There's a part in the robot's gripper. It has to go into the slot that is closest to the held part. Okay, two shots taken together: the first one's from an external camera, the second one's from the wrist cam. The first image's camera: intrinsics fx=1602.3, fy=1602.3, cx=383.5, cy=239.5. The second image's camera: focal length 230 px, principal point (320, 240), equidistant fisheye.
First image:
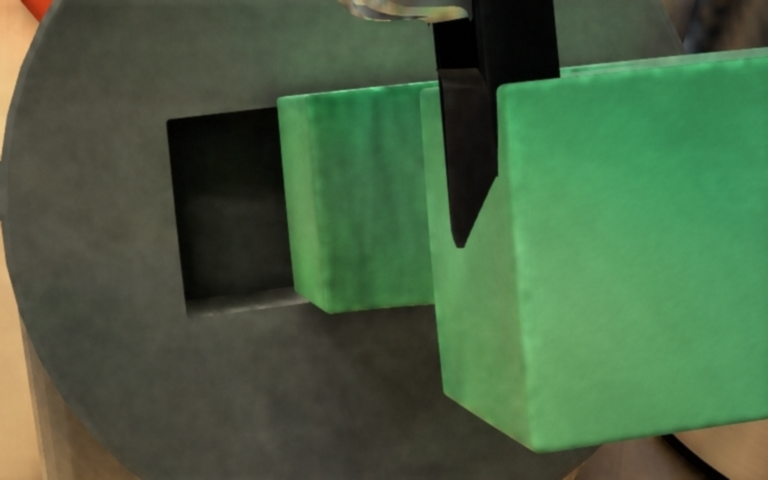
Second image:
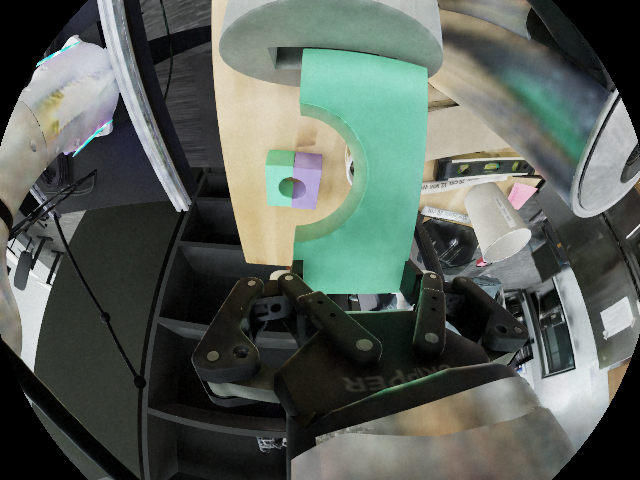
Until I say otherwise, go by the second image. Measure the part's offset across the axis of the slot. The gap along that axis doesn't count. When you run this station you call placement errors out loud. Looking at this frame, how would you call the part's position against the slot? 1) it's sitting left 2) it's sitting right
2
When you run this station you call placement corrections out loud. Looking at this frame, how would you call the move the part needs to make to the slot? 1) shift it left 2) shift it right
1
